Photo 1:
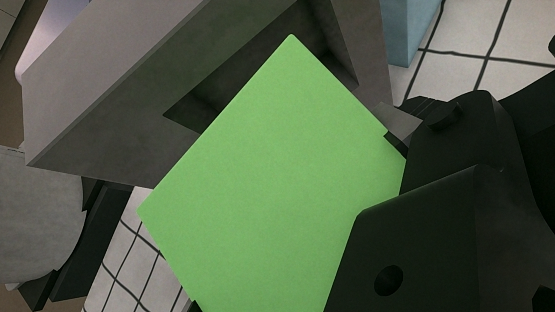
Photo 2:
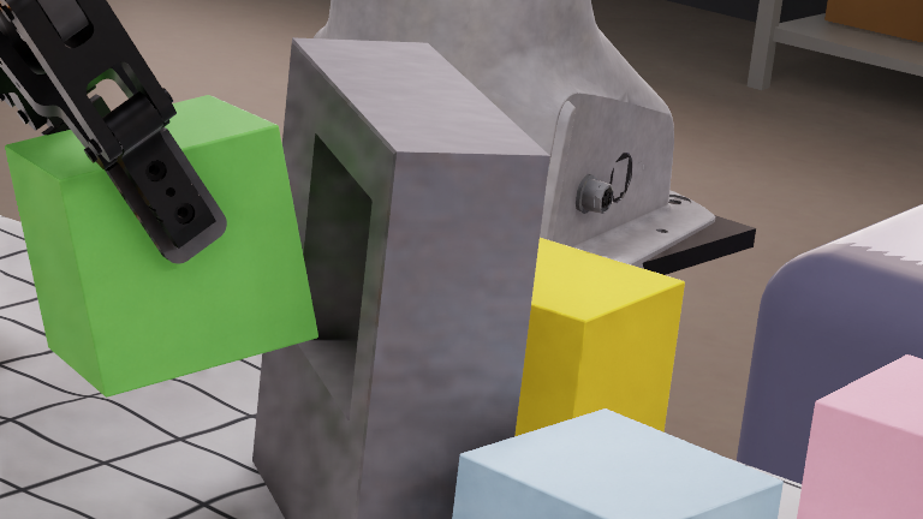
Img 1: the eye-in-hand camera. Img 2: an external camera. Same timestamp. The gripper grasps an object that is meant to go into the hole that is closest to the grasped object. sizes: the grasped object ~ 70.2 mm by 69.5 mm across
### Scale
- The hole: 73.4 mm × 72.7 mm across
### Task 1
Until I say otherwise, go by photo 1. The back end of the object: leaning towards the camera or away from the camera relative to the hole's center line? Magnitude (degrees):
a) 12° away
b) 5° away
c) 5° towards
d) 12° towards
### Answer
a
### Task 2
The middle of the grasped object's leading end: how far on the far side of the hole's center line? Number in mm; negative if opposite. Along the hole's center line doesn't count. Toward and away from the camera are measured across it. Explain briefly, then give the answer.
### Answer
Photo 1: leading end at x=257, y=138, hole at x=278, y=97
Photo 2: leading end at x=263, y=212, hole at x=331, y=273
Let g be the gap along the axis, d the offset away from photo 1's camera, and s the offset to the right in photo 1
s ≈ -16.3 mm
In photo 1 it looks 8.6 mm out along the axis: 0.81 g + 0.59 d + 0.05 s = 8.6
In photo 2 it looks -19.2 mm across the axis (down is positive): 0.87 d + 0.5 s = -19.2
Solving: g = 20.9 mm, d = -12.7 mm
Answer: -12.7
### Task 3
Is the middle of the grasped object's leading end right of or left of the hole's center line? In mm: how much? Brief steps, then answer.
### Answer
Leading end at x=257, y=138, hole at x=278, y=97
Gap along the axis ≈ 20.8 mm
Pushed straight in, it lands at x=237, y=101
Its miss has a component of 36.9 px left
Scale that way ≈ 2.26 px/mm
Offset = 36.9 / 2.26 = 16.3 mm
Answer: left, 16.3 mm
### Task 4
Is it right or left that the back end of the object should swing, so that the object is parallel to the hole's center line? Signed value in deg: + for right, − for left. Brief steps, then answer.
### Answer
Leading end at x=257, y=138
30 mm back along its center line: x=307, y=198
If it were straight, that would be at x=293, y=204
The difference has a component of 14.2 px right
At about 2.82 px/mm, that's 14.2 / 2.82 = 5.0 mm
Its back end leans asin(5.0 / 30) = 10° that way, so its leading end points left
Answer: -10
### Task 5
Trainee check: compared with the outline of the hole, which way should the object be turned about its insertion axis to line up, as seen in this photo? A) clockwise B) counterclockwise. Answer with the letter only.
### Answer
A
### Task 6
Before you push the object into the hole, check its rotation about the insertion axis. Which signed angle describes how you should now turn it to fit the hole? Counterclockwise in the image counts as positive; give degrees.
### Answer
-7°
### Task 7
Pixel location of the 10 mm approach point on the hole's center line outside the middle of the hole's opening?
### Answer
x=288, y=113
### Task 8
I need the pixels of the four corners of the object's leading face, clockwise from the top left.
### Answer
x=290, y=31, x=340, y=90, x=243, y=185, x=133, y=210
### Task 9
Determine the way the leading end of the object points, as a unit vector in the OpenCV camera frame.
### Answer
[-0.62, -0.75, 0.24]
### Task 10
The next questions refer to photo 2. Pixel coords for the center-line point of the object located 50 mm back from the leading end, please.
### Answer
x=115, y=252
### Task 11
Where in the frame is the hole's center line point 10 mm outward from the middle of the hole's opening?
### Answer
x=301, y=273
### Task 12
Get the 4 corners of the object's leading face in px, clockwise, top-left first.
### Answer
x=209, y=93, x=279, y=124, x=319, y=338, x=249, y=293
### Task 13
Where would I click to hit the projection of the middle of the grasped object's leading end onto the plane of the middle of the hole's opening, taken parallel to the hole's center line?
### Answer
x=326, y=214
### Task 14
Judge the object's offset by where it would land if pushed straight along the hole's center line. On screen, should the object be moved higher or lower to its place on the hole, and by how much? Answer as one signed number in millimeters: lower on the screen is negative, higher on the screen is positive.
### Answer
-19.1 mm
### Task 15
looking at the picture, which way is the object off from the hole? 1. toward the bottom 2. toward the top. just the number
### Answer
2
